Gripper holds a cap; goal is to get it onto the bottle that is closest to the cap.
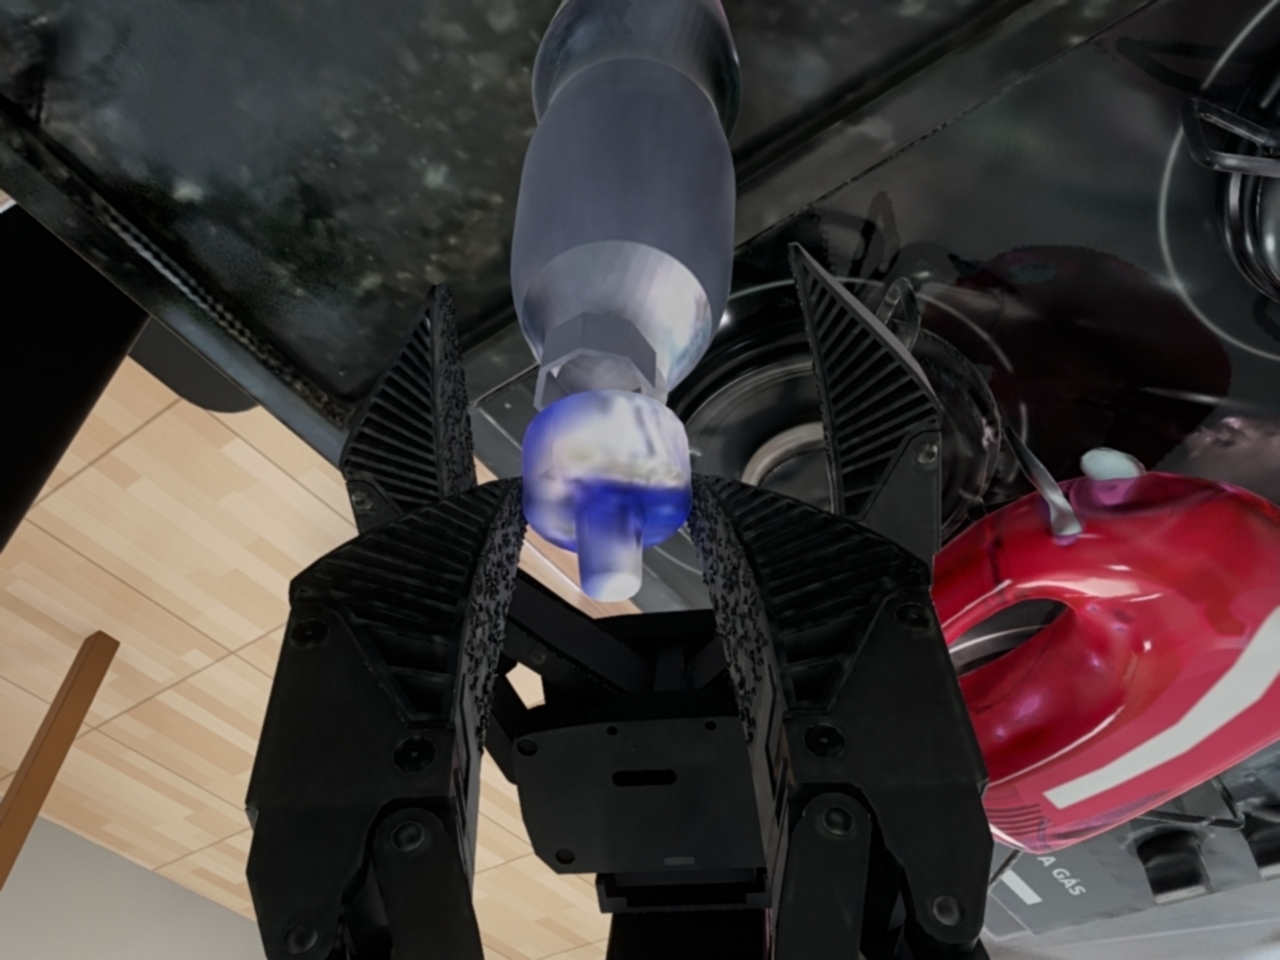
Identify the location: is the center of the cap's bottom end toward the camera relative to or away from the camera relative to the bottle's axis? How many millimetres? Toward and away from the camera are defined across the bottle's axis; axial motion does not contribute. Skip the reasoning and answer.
6.0 mm toward
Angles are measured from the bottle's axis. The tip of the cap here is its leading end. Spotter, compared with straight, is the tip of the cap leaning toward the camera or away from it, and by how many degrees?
Toward the camera, 7.6°
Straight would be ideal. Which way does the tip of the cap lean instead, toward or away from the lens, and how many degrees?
Toward the lens, 7.6°
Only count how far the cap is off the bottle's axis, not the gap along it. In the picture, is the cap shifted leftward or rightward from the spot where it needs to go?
It's shifted rightward.
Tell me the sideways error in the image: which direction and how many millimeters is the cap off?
Right, 3.0 mm
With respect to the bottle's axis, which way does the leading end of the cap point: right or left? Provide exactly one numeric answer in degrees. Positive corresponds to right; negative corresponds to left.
-5.8
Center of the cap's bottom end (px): (605, 444)
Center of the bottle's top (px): (593, 397)
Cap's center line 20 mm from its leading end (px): (608, 533)
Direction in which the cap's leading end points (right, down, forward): [-0.05, -0.78, 0.63]
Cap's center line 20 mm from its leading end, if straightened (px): (598, 522)
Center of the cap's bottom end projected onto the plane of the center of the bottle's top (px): (611, 375)
